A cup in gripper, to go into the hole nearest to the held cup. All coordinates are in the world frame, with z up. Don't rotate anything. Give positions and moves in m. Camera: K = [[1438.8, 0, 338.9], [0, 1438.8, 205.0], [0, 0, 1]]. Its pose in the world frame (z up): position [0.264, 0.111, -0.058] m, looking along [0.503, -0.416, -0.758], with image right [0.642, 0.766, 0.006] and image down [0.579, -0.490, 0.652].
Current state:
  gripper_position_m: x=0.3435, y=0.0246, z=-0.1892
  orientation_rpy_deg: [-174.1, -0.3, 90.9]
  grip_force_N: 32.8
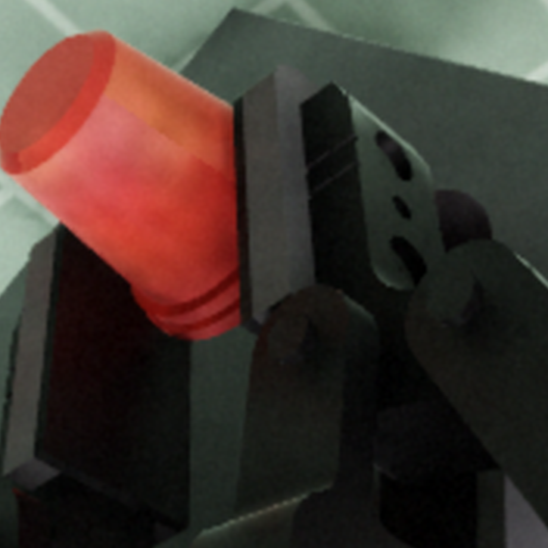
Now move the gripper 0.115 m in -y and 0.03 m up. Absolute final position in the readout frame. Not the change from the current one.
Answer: x=0.3435, y=-0.0904, z=-0.1592
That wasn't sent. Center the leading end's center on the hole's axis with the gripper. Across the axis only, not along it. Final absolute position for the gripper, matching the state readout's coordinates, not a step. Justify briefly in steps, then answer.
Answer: Now at x=0.3435, y=0.0246, z=-0.1892
Move by x=0.0001, y=0.0083, z=-0.0026
x: 0.3435 + 0.0001 = 0.3436
y: 0.0246 + 0.0083 = 0.0329
z: -0.1892 - 0.0026 = -0.1918
=> x=0.3436, y=0.0329, z=-0.1918
